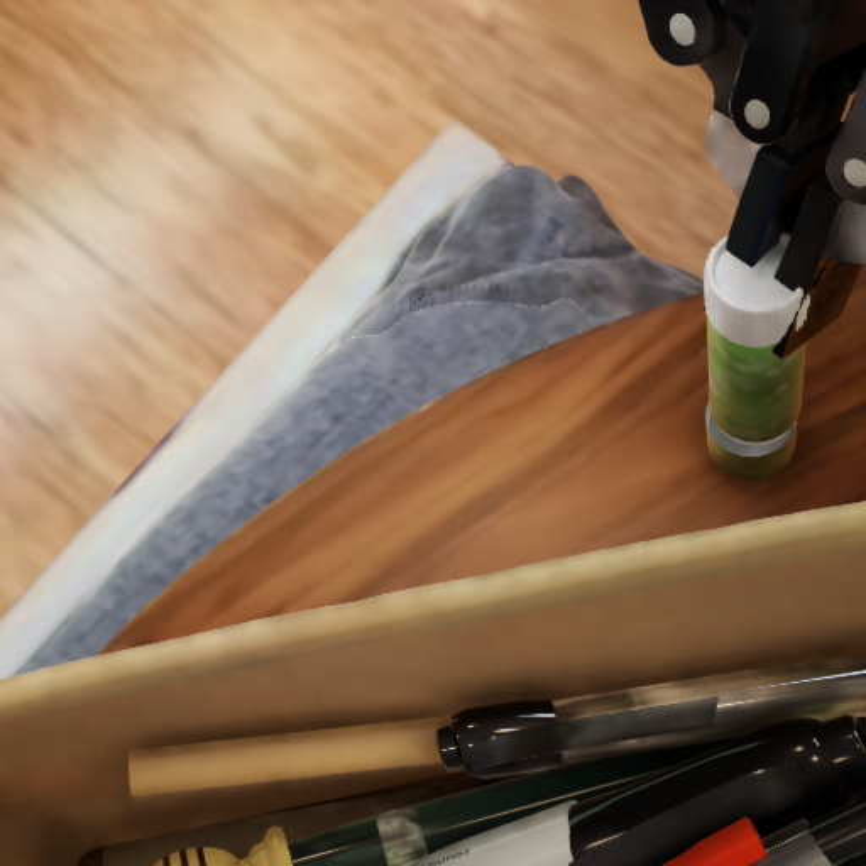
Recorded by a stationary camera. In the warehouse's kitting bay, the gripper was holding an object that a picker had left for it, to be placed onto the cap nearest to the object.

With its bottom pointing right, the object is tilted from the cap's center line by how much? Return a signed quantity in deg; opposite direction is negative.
-1
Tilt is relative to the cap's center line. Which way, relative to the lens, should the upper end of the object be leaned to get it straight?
Toward the lens
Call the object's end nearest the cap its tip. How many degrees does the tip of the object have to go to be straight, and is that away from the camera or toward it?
4°, away from the camera
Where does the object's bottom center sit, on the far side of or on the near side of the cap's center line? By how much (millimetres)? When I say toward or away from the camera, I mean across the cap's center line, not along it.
far side, 1.4 mm
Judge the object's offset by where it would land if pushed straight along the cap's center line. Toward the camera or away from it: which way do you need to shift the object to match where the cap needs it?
Toward
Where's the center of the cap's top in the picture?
(751, 425)
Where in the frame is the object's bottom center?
(754, 412)
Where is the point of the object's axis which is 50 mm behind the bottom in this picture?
(761, 281)
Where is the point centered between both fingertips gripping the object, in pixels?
(771, 310)
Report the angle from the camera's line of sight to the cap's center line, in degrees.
23°
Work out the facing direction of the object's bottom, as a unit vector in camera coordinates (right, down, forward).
[0.14, 0.46, 0.88]
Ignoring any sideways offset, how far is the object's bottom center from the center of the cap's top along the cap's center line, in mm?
3.3 mm
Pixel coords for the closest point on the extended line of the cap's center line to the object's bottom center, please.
(751, 418)
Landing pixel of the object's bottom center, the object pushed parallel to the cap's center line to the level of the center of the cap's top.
(754, 419)
